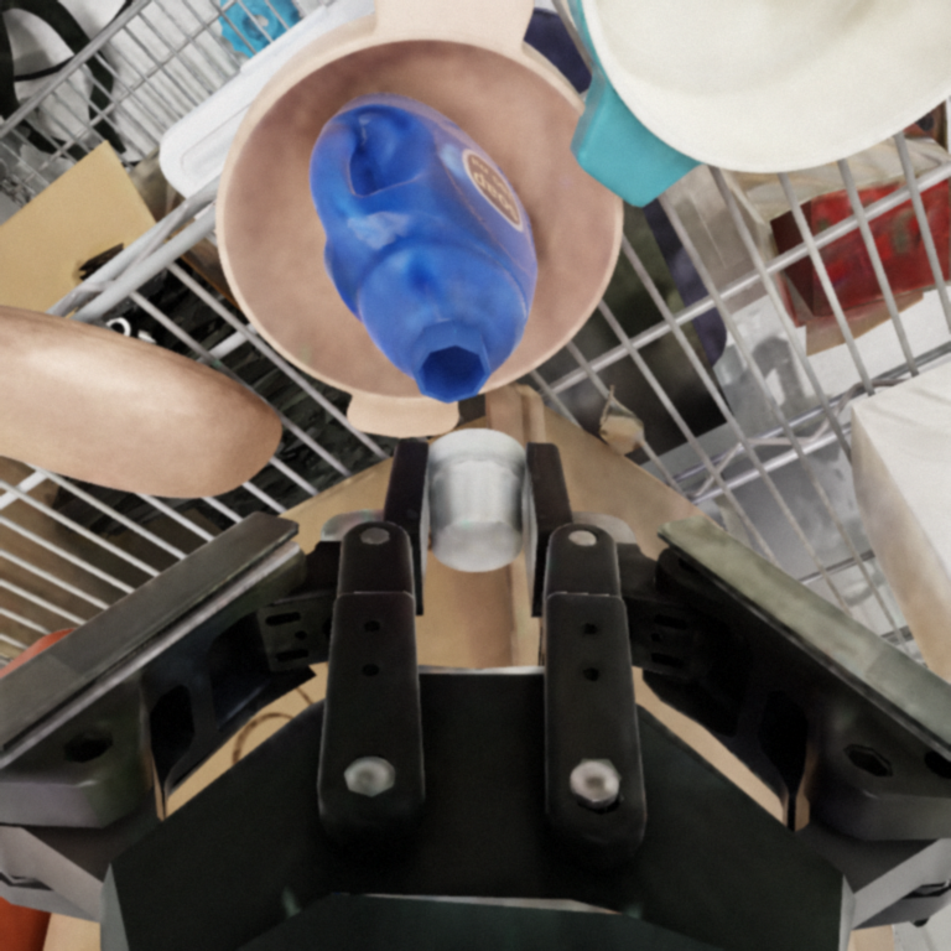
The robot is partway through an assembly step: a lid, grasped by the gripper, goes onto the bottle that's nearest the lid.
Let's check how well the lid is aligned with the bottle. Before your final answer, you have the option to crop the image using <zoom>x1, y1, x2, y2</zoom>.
<zoom>330, 310, 650, 630</zoom>
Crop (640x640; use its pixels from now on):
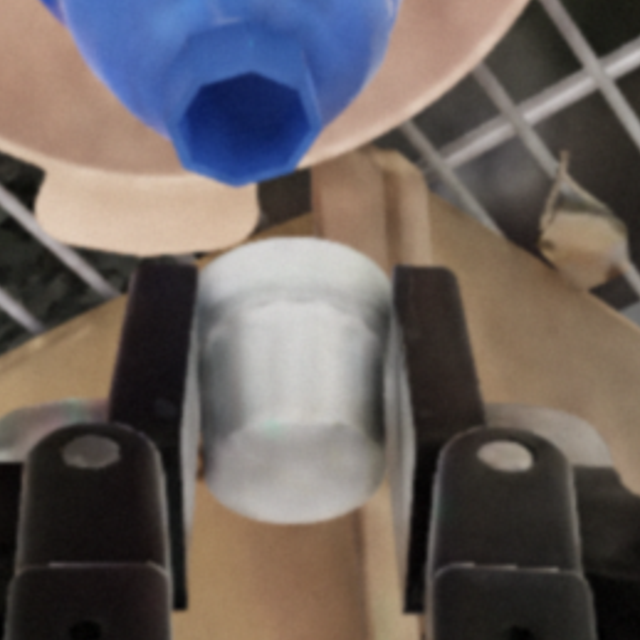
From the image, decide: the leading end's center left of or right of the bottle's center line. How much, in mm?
Right, 2.2 mm
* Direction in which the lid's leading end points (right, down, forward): [-0.04, -0.78, 0.63]
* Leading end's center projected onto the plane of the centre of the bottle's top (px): [265, 152]
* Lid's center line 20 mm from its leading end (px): [294, 451]
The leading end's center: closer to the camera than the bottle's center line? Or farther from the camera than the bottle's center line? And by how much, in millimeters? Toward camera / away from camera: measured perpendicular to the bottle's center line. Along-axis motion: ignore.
Farther, 4.6 mm
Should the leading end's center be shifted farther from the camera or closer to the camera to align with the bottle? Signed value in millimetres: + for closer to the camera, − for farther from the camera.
4.6
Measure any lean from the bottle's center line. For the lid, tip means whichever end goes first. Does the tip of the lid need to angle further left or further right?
Further left
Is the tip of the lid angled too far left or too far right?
Too far right
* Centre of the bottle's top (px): [244, 126]
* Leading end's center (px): [288, 307]
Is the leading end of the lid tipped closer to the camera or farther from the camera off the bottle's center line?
Closer
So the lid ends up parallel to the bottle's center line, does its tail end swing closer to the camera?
Yes
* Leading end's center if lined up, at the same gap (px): [265, 281]
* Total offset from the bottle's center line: 5.1 mm
